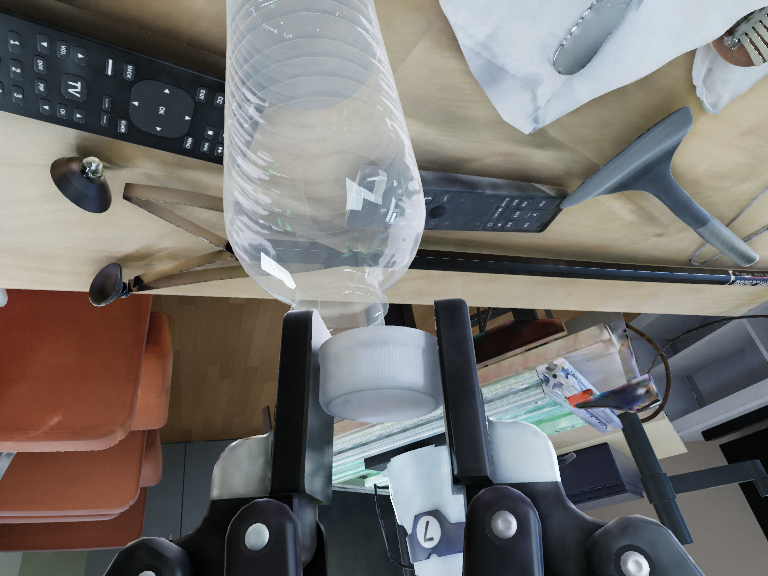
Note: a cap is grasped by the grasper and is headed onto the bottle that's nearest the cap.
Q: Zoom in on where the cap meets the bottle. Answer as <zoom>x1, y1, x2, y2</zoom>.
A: <zoom>240, 110, 590, 460</zoom>
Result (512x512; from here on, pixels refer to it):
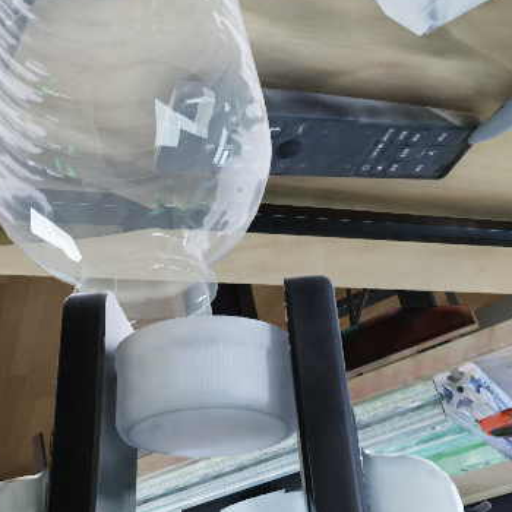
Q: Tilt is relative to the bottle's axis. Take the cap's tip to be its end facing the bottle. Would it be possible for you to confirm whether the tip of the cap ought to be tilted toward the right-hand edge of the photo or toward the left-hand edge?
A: It ought to be tilted toward the left-hand edge.
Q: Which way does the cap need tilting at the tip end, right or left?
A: Left
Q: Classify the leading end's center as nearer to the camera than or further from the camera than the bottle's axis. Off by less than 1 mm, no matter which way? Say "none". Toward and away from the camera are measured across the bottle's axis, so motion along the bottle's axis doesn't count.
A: nearer
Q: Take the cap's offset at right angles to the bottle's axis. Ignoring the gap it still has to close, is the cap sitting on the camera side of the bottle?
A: Yes
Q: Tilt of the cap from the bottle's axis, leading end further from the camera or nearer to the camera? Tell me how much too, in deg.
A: 1.2° nearer
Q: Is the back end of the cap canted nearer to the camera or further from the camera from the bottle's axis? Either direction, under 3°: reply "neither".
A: neither
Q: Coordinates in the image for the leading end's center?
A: [207, 355]
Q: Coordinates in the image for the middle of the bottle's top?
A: [145, 301]
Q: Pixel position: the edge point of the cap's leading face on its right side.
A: [299, 352]
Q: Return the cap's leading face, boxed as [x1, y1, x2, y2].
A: [114, 314, 299, 389]
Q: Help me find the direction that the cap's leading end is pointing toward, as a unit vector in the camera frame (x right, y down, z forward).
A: [-0.03, -0.86, 0.51]
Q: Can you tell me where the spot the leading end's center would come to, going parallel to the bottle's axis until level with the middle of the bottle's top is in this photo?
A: [188, 245]
